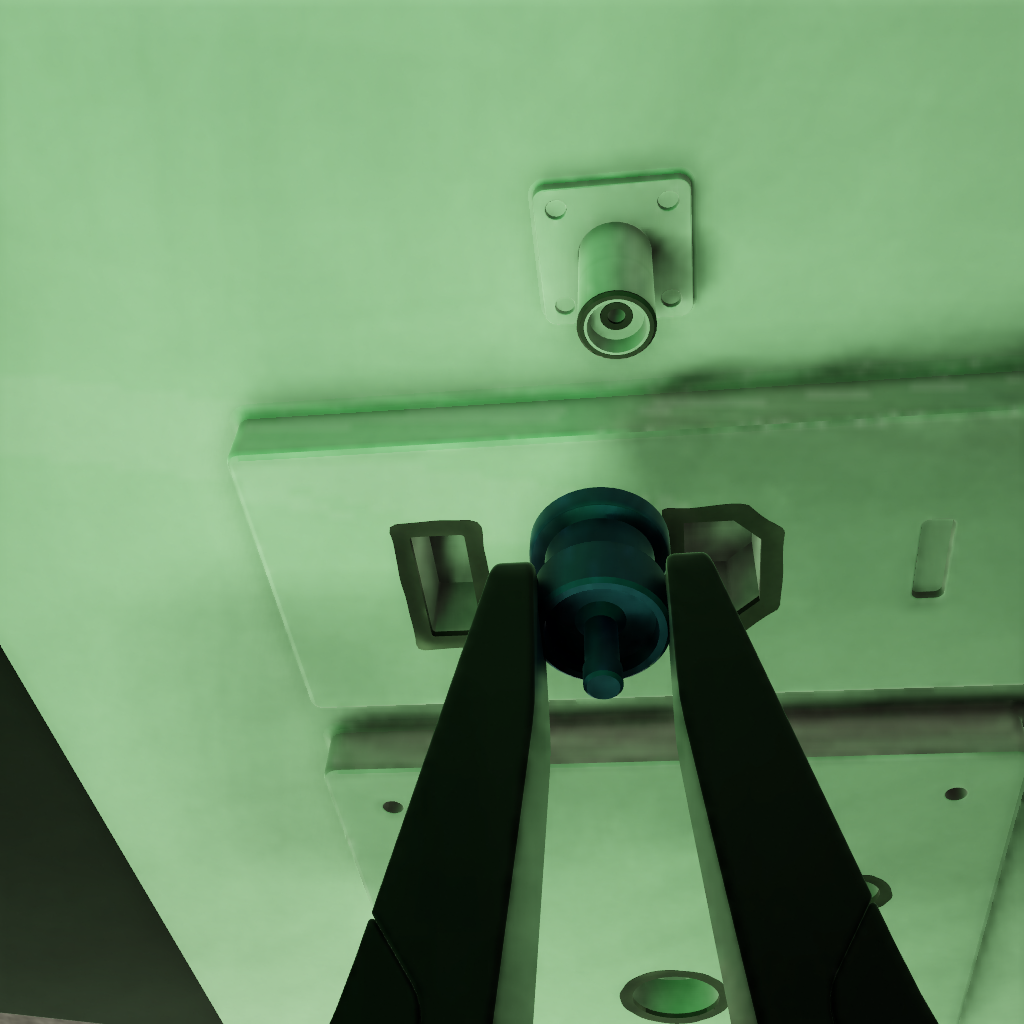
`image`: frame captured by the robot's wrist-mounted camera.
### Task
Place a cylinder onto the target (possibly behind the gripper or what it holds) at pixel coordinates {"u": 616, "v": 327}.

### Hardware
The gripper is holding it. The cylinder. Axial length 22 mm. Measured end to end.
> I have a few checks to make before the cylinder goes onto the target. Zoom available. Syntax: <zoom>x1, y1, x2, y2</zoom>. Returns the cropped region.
<zoom>250, 200, 840, 790</zoom>
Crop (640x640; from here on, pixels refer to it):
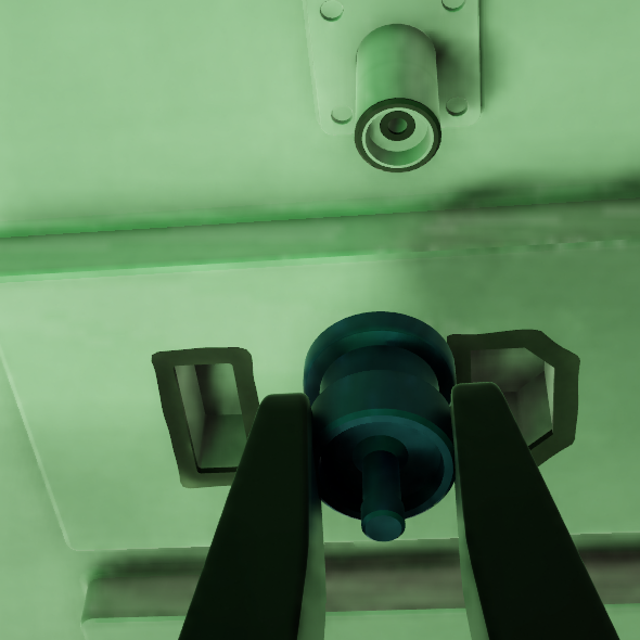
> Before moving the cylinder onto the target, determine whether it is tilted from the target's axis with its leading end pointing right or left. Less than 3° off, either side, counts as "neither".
neither
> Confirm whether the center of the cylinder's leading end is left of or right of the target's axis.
Left
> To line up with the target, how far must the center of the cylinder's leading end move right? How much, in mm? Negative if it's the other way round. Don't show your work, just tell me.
2.1
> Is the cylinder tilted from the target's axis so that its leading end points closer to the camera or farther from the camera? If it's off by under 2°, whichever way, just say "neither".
Farther
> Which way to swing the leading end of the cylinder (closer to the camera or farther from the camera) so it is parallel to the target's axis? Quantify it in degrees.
Closer, 6°
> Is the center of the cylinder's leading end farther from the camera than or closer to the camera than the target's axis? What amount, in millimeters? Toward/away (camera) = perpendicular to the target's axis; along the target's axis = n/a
Farther, 18.0 mm
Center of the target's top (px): (397, 138)
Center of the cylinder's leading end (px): (379, 368)
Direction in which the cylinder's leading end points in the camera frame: [0.05, -0.59, 0.81]
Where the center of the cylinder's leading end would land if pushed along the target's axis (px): (378, 284)
